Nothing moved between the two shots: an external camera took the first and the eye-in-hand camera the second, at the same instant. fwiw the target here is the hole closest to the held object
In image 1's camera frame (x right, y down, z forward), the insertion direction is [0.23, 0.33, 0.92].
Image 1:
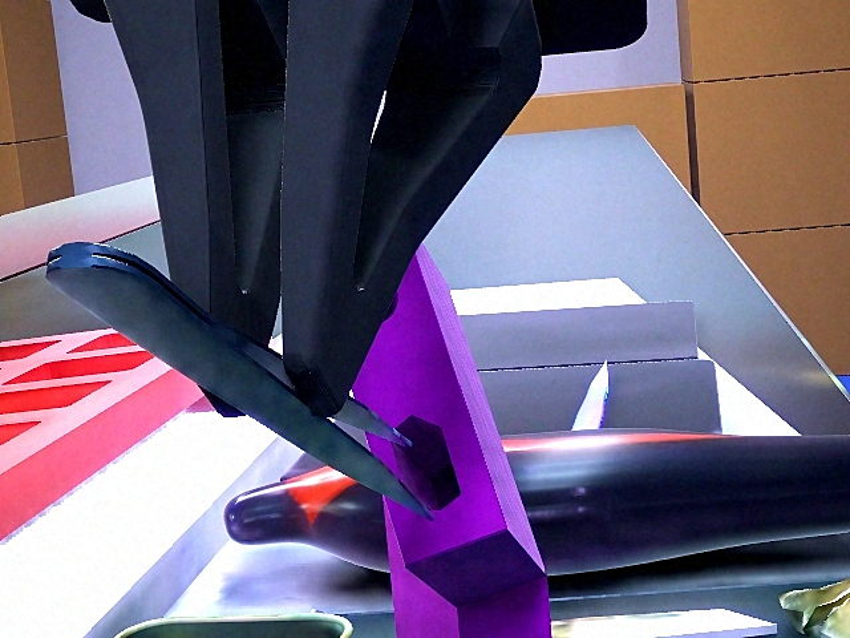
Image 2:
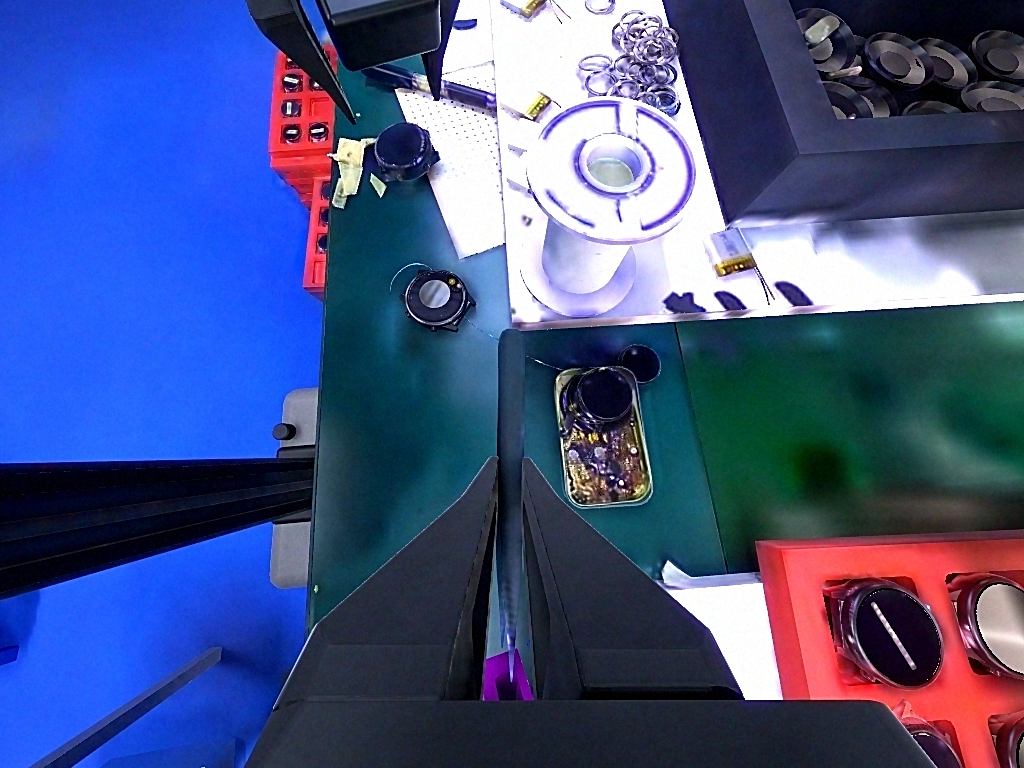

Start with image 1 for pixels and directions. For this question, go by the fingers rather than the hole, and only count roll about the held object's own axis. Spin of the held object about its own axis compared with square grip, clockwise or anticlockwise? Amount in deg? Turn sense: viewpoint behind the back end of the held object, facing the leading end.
anticlockwise, 17°
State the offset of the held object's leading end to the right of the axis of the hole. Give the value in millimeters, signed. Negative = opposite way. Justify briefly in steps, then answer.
Leading end at (421, 481), hole at (424, 462)
Gap along the axis ≈ 10.1 mm
Pushed straight in, it lands at (434, 495)
Its miss has a component of 10.4 px to the right
Scale that way ≈ 5.49 px/mm
Offset = 10.4 / 5.49 = 1.9 mm
So: 1.9
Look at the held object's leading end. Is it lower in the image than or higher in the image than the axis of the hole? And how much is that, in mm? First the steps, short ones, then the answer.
Leading end at (421, 481), hole at (424, 462)
Gap along the axis ≈ 10.1 mm
Pushed straight in, it lands at (434, 495)
Its miss has a component of 33.0 px toward the bottom of the picture
Scale that way ≈ 5.48 px/mm
Offset = 33.0 / 5.48 = 6.0 mm
So: lower, 6.0 mm
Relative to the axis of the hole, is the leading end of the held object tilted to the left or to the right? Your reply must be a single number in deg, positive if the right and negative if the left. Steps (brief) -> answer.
Leading end at (421, 481)
50 mm back along its center line: (345, 433)
If it were straight, that would be at (340, 397)
The difference has a component of 4.5 px to the right
At about 6.84 px/mm, that's 4.5 / 6.84 = 0.7 mm
Its back end leans asin(0.7 / 50) = 1° that way, so its leading end points to the left
So: -1
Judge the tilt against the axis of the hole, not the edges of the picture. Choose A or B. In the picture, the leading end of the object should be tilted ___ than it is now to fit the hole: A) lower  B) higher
A
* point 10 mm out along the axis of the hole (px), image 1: (411, 448)
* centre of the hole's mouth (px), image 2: (510, 697)
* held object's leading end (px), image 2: (506, 663)
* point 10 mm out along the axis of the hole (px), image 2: (511, 680)
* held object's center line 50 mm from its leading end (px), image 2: (508, 559)
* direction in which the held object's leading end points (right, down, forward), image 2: [-0.02, 0.98, 0.19]
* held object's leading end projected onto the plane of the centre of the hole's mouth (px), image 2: (505, 679)
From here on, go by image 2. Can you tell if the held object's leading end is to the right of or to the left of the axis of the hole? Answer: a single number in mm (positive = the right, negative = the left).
-2.3
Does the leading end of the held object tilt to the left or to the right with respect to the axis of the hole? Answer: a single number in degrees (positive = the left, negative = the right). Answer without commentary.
-1
